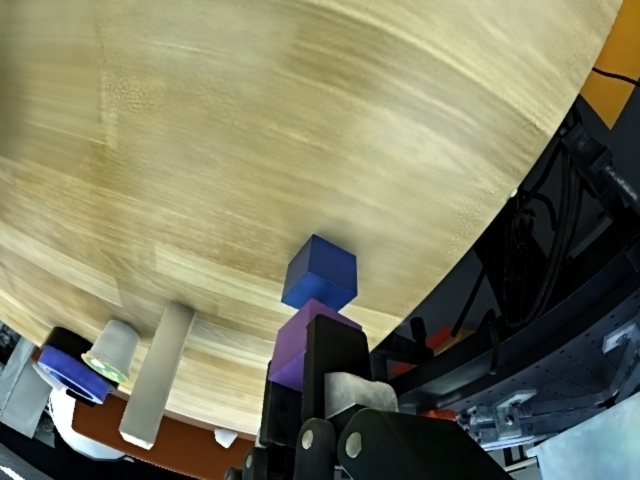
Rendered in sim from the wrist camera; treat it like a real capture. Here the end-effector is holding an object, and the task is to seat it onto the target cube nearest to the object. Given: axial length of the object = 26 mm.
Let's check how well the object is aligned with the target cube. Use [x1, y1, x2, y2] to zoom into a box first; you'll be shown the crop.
[250, 240, 410, 400]
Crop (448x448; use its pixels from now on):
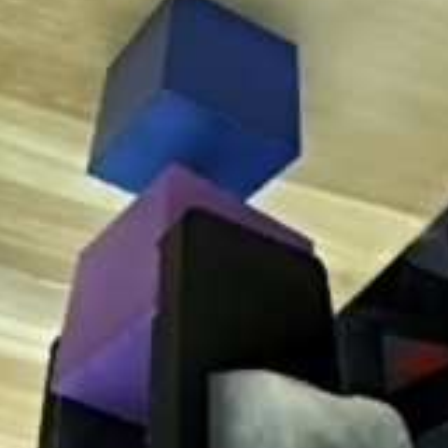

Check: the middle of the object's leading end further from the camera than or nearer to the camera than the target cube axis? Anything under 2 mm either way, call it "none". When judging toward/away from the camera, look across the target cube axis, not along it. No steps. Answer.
none

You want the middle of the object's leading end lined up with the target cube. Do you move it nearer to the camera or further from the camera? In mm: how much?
nearer, 0.7 mm

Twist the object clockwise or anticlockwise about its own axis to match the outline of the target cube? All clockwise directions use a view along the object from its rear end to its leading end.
anticlockwise
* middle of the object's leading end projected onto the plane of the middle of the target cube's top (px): (200, 170)
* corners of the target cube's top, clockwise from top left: (162, 88), (304, 155), (213, 230), (83, 175)
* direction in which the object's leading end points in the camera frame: [0.06, -0.52, 0.85]
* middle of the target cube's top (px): (190, 166)
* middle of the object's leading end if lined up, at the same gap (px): (183, 244)

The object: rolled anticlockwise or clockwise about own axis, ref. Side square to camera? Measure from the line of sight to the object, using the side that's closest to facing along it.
clockwise
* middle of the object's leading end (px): (194, 247)

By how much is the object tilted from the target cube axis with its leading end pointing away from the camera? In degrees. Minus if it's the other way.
8

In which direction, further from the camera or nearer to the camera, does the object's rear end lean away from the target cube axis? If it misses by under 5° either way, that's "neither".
nearer
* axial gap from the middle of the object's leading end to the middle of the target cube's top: 15.0 mm
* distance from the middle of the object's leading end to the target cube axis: 1.7 mm
